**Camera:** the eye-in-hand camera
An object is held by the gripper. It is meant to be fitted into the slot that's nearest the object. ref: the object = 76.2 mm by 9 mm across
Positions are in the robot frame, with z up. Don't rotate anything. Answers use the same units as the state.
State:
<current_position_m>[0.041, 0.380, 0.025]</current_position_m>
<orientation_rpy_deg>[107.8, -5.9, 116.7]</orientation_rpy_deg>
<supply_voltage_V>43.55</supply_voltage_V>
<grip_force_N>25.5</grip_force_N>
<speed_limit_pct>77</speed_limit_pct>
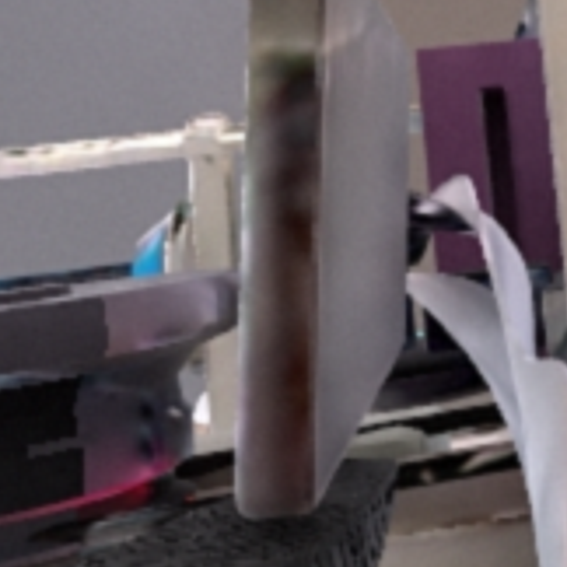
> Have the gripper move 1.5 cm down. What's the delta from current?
[0.000, 0.000, -0.015]
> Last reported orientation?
[107.8, -5.9, 116.7]
